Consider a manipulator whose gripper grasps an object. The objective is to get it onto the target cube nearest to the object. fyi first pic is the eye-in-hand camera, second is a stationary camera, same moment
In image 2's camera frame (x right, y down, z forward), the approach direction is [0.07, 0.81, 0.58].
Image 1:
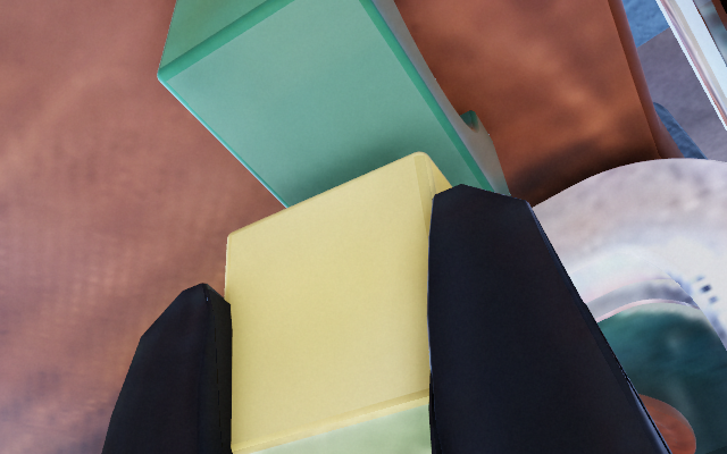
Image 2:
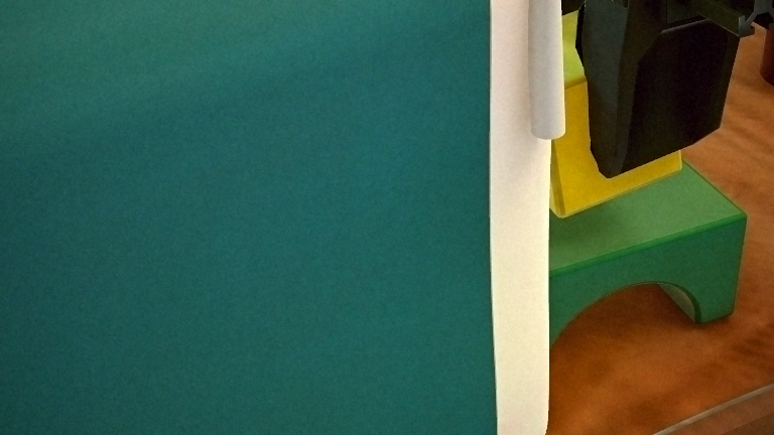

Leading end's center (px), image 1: x=373, y=244
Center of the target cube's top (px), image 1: x=367, y=174
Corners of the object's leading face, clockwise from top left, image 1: x=223, y=232, x=423, y=144, x=507, y=255, x=337, y=315
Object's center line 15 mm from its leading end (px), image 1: x=383, y=340
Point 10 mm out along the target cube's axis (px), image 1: x=372, y=220
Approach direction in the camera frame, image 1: [-0.07, -0.71, 0.70]
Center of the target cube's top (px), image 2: x=594, y=214
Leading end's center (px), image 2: x=588, y=165
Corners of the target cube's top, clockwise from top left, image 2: x=443, y=215, x=676, y=150, x=751, y=214, x=499, y=290
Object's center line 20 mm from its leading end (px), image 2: x=577, y=85
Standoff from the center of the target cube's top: 13 mm
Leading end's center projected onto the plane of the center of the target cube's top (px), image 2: x=586, y=214
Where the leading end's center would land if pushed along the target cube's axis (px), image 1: x=366, y=182
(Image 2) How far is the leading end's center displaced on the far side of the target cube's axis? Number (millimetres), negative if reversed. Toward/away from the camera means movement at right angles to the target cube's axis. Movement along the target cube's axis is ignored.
0
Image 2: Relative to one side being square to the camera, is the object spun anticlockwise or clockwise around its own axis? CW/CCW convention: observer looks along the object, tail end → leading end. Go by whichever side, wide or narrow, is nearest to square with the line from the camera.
Anticlockwise
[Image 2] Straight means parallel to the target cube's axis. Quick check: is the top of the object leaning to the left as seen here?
Yes.
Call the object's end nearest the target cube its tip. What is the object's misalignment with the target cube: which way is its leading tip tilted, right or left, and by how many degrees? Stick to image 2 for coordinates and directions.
Right, 8.2 degrees
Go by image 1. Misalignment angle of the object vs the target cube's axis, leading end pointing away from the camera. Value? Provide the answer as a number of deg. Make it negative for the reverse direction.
-8.2
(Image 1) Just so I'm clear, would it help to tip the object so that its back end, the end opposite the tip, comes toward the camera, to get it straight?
Yes
